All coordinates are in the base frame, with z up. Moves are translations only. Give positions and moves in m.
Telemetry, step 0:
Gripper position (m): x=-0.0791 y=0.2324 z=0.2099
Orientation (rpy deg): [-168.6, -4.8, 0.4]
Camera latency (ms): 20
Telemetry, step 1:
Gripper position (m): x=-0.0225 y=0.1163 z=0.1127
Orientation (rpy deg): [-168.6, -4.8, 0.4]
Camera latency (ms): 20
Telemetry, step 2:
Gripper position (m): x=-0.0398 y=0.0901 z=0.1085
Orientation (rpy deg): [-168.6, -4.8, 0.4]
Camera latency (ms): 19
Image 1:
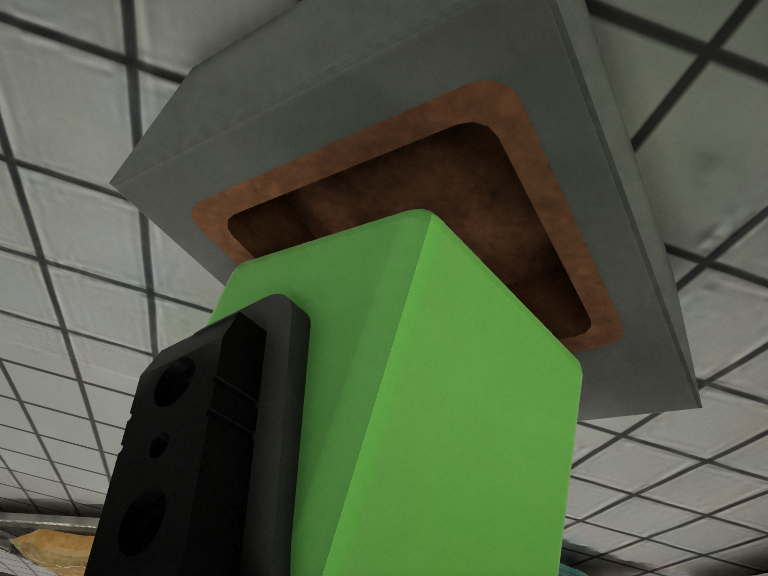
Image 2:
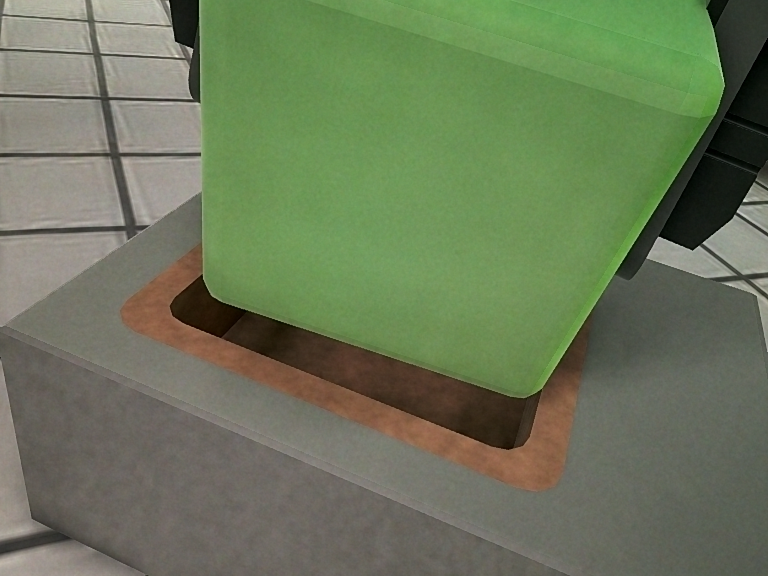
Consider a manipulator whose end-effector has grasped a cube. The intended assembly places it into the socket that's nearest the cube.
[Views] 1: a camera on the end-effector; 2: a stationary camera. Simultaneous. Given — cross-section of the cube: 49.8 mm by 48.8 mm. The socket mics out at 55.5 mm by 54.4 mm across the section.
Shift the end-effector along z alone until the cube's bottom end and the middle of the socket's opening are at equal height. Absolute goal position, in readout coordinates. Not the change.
x=-0.0398 y=0.0901 z=0.1008

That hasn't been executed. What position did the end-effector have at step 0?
x=-0.0791 y=0.2324 z=0.2099

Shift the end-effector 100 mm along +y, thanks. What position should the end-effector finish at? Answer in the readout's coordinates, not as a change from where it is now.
x=-0.0398 y=0.1901 z=0.1085

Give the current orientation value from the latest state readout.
[-168.6, -4.8, 0.4]
